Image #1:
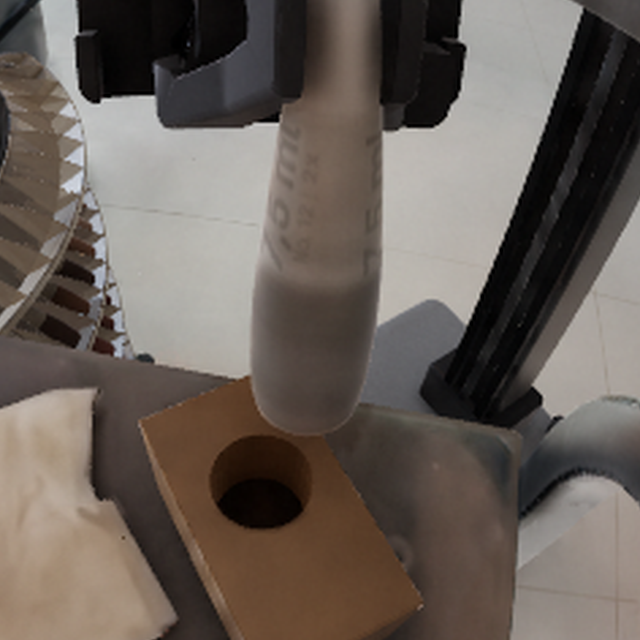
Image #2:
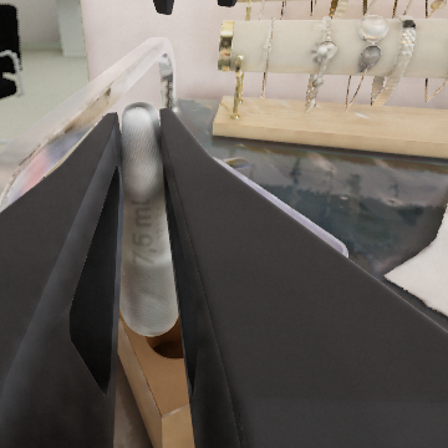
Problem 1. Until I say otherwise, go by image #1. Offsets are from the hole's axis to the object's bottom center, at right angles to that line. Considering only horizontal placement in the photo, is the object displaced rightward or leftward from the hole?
It's displaced rightward.

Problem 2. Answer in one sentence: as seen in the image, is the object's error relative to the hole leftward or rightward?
Its error is rightward.

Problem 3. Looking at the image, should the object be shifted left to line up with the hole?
Yes

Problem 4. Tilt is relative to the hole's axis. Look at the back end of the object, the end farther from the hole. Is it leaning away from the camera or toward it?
Away

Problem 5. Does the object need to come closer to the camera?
Yes.
